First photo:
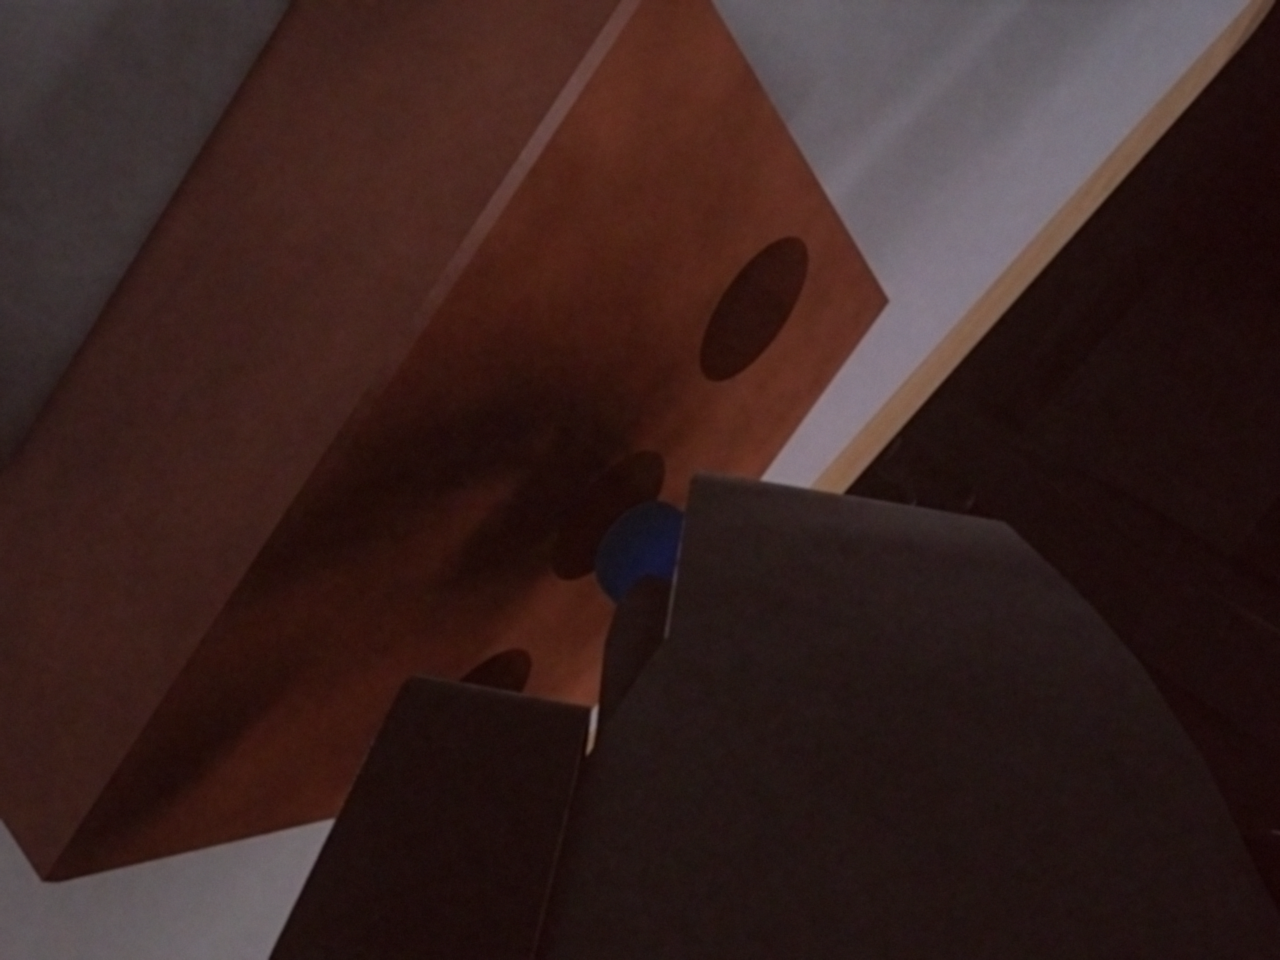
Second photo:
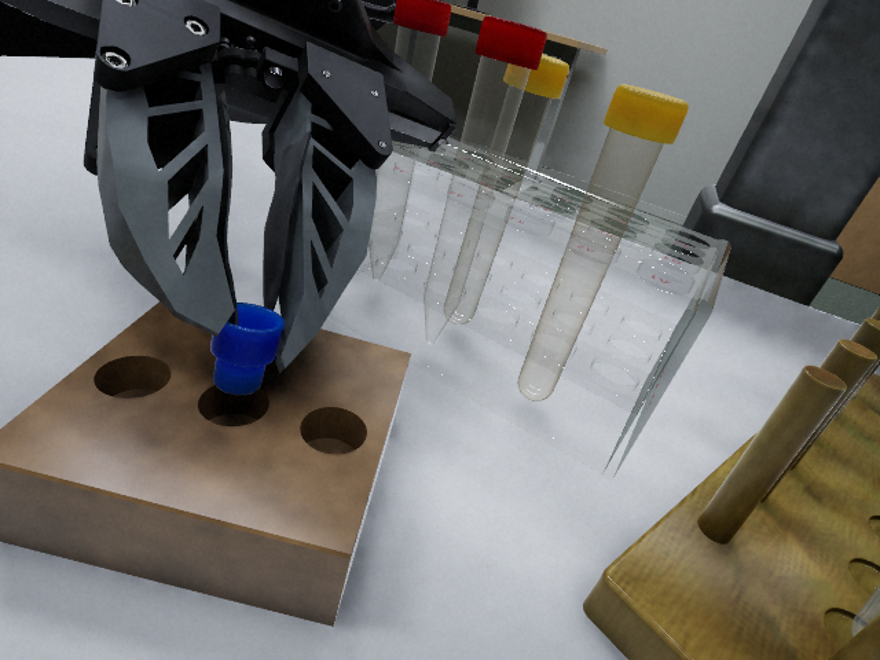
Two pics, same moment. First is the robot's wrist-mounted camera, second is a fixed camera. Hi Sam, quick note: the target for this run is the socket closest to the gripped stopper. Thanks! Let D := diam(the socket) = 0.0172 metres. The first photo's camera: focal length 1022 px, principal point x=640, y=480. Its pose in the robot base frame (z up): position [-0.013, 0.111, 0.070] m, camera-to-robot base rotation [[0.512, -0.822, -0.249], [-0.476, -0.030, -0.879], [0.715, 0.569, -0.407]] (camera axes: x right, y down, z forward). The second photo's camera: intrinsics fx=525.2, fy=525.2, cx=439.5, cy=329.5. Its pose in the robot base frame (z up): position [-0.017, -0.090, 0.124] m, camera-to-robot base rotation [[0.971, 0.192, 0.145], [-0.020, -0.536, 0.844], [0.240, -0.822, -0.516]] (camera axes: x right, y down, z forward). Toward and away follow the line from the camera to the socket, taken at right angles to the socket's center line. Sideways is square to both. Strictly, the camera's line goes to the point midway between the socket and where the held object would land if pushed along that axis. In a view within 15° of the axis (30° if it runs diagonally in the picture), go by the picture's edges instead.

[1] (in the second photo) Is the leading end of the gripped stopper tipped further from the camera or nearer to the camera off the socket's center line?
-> Nearer
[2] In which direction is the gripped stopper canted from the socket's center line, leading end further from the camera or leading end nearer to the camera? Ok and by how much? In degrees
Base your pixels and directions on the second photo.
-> 9° nearer
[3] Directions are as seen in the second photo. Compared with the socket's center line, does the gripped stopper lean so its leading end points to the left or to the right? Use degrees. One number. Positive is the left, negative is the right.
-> 7
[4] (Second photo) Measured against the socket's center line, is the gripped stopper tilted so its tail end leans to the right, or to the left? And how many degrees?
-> 7° right
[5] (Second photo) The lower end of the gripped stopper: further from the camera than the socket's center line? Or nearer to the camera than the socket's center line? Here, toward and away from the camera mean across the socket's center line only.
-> Further
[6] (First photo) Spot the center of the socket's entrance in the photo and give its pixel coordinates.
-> x=610, y=516
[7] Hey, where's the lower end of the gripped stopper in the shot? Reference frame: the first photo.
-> x=632, y=543
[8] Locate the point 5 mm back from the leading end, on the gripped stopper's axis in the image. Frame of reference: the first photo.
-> x=664, y=569
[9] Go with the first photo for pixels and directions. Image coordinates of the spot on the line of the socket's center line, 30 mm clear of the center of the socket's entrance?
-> x=830, y=699
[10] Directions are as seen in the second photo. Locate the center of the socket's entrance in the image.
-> x=234, y=402
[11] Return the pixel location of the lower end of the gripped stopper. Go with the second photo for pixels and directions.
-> x=236, y=384
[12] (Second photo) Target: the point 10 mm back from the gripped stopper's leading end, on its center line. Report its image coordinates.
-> x=243, y=350
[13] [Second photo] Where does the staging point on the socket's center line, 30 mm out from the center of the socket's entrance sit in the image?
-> x=239, y=304
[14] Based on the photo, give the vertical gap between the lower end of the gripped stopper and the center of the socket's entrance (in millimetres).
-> 4.6
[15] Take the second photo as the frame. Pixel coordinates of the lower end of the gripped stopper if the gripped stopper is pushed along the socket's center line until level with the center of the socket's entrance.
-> x=236, y=398
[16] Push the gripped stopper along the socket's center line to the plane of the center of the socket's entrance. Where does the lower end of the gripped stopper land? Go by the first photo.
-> x=601, y=517
